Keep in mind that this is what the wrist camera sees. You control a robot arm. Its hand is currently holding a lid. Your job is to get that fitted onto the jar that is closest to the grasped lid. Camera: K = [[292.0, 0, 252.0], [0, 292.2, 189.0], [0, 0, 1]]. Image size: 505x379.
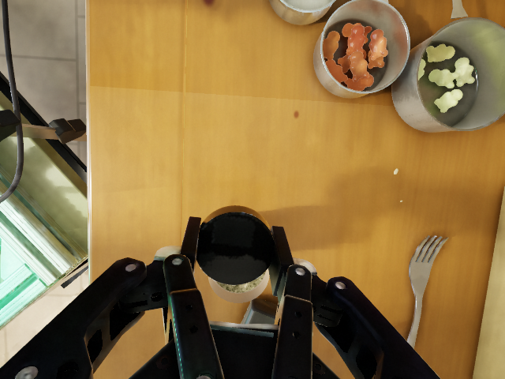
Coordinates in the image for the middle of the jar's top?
[238, 267]

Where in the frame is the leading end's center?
[234, 240]

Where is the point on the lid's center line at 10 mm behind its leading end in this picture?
[235, 248]

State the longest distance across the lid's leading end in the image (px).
75 px

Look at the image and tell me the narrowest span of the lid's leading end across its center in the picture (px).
69 px

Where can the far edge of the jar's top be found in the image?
[238, 293]

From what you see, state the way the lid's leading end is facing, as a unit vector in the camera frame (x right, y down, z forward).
[-0.08, -0.26, 0.96]

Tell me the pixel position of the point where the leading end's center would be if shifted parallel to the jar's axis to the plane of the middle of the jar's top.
[235, 232]

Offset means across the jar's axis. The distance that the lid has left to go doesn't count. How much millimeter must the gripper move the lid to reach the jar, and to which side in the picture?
3.1 mm to the right

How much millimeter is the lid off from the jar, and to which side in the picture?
3.1 mm to the left

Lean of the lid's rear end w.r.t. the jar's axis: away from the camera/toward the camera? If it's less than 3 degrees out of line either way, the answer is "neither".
away

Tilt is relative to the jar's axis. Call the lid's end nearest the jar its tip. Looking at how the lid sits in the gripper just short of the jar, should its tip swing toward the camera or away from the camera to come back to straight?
Its tip should swing 8° away from the camera.

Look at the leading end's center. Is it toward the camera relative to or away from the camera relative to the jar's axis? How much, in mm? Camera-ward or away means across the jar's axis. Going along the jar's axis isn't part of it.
toward, 24.2 mm

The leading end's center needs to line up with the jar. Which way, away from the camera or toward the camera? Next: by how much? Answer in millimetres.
away, 24.2 mm
